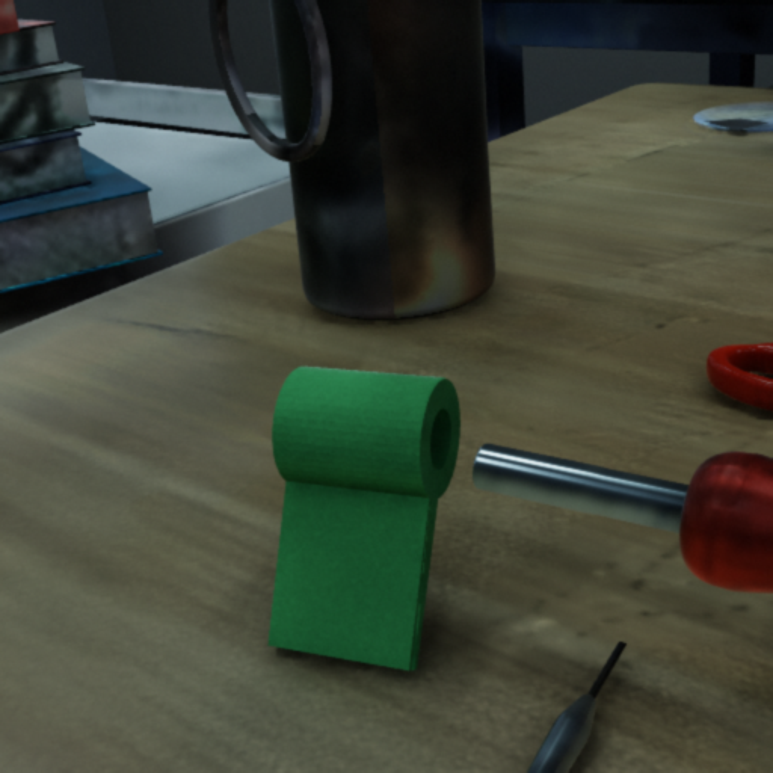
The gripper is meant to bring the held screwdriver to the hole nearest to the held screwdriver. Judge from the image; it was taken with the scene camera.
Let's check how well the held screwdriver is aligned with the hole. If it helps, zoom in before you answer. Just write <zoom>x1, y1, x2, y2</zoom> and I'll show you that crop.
<zoom>350, 340, 660, 650</zoom>
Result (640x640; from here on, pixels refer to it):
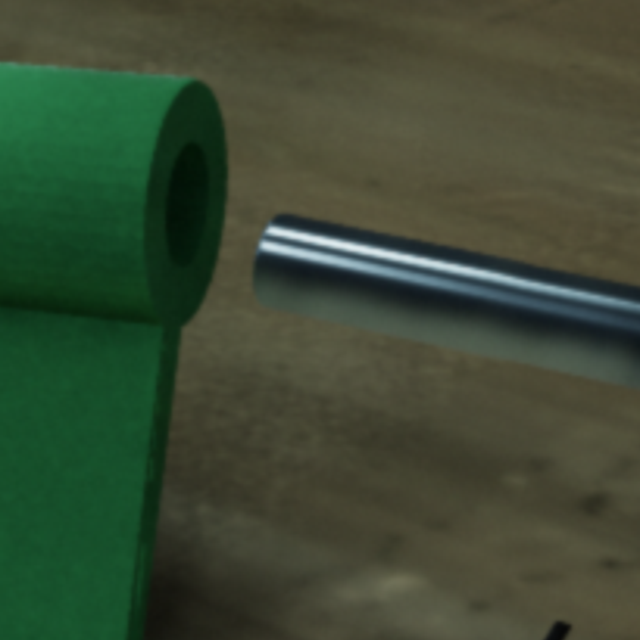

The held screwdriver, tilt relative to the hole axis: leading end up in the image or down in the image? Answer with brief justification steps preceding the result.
Leading end at x=271, y=259
30 mm back along its center line: x=529, y=314
If it were straight, that would be at x=539, y=288
The difference has a component of 27.1 px down in the image
At about 9.37 px/mm, that's 27.1 / 9.37 = 2.9 mm
Its tail end leans asin(2.9 / 30) = 6° that way, so its leading end points up in the image
Final answer: up

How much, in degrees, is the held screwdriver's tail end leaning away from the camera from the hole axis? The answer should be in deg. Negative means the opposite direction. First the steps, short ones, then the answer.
If it were straight, the held screwdriver would be seen about 73° from end-on
It's seen about 68° from end-on
Its tail end leans 73 - 68 = 5° towards the camera, so its leading end points away from the camera
Final answer: -5

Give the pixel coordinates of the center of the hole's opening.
x=187, y=204

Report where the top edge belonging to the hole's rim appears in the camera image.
x=194, y=140

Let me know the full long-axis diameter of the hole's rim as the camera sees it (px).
127

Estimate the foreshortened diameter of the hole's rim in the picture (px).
41

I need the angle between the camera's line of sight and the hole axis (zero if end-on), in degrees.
71

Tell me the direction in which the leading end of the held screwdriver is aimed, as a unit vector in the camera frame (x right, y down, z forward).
[-0.87, -0.16, 0.46]

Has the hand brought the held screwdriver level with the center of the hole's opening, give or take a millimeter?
no

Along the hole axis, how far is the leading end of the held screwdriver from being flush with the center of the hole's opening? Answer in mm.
10.4 mm

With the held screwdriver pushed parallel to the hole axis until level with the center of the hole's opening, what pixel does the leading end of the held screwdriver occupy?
x=183, y=250
